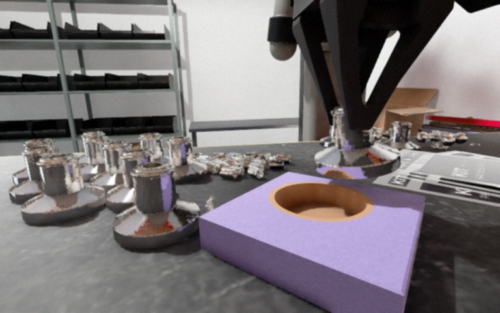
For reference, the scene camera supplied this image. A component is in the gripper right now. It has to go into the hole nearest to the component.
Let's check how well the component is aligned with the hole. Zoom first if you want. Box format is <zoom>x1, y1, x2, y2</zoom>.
<zoom>200, 13, 500, 313</zoom>
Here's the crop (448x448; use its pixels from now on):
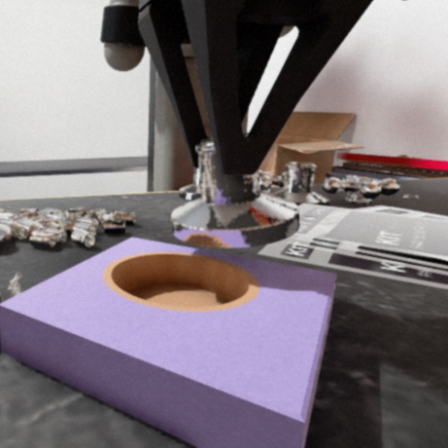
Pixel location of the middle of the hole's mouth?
[177, 275]
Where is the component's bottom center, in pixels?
[231, 225]
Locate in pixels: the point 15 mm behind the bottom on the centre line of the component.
[230, 195]
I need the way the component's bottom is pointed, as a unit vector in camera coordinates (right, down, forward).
[0.17, 0.95, 0.26]
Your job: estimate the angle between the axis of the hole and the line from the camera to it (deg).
67.9
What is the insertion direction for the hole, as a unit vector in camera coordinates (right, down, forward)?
[0.02, 0.97, 0.23]
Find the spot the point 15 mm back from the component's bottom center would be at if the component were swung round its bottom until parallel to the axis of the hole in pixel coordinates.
[234, 195]
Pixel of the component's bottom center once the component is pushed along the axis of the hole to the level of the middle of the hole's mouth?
[229, 257]
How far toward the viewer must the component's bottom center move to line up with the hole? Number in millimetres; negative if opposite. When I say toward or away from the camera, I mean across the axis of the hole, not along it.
+32
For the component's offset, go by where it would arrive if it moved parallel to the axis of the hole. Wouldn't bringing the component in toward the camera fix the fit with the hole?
Yes
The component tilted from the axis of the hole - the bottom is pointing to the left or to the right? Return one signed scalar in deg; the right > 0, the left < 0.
+7.4
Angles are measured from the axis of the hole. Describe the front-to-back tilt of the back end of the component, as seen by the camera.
Leaning toward the camera
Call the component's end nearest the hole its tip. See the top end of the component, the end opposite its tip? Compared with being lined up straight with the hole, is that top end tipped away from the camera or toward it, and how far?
Toward the camera, 4.5 degrees.
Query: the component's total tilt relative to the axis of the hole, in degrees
8.7
